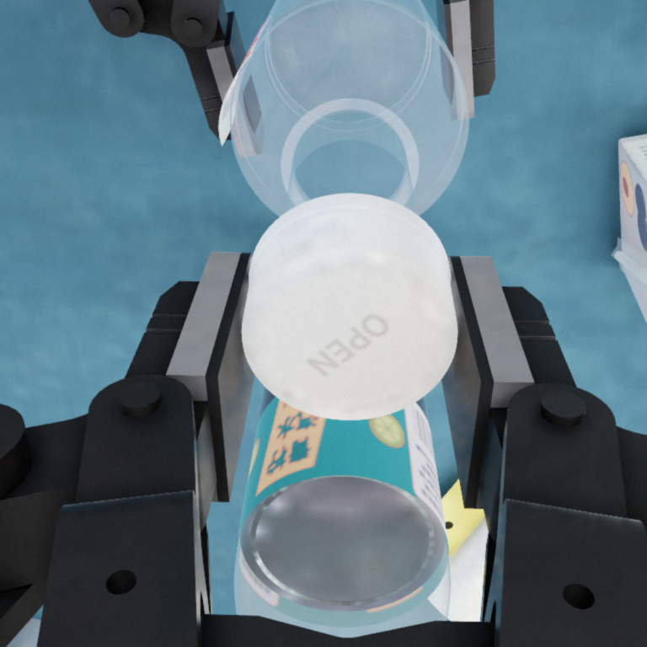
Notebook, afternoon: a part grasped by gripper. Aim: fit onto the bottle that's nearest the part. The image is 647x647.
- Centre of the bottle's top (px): (349, 169)
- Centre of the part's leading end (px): (349, 282)
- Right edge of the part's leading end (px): (449, 282)
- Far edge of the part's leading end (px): (349, 359)
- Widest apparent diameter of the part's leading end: 200 px
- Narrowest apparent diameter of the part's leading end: 166 px
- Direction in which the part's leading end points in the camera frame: [0.03, -0.60, 0.80]
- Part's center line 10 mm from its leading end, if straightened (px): (349, 311)
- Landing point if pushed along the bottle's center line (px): (349, 181)
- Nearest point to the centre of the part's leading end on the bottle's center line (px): (349, 267)
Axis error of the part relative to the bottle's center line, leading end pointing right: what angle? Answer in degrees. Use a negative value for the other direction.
0
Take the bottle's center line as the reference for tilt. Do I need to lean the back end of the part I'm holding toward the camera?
Yes.
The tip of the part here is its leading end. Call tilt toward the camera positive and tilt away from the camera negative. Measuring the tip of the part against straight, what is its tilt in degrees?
+7°
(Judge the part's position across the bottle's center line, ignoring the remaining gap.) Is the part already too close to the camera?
No
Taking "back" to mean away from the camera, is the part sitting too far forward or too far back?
too far back
